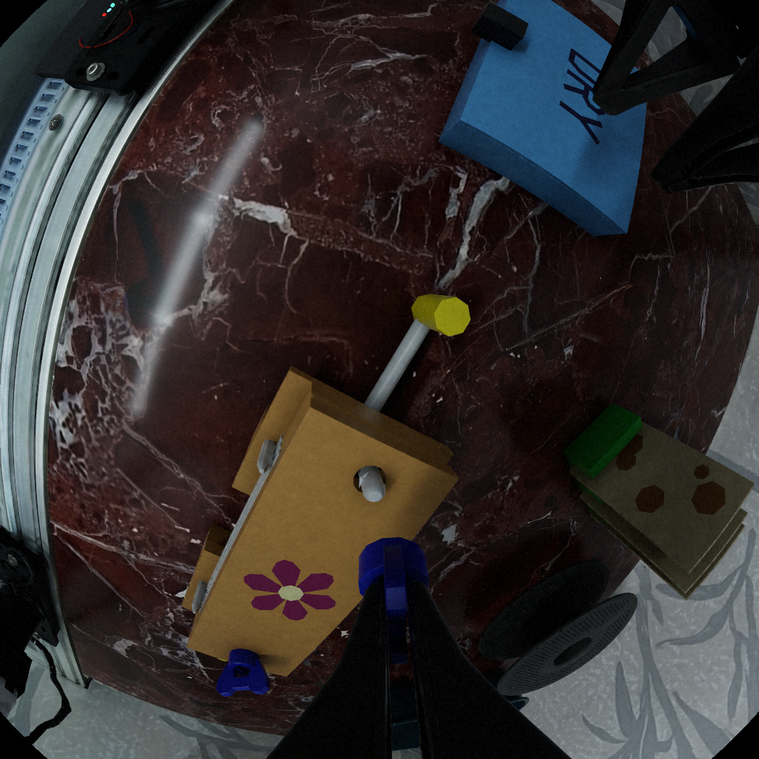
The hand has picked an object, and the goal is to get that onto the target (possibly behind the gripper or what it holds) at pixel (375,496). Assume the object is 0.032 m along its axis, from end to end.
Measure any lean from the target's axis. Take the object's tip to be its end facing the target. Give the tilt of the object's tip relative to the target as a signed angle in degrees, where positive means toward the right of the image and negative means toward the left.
+8.5°
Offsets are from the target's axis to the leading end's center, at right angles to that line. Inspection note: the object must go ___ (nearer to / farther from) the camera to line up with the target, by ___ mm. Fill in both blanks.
Nearer to, 3.7 mm
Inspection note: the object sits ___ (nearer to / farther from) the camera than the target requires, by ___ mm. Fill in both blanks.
Farther from, 3.7 mm
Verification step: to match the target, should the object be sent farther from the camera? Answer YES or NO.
NO
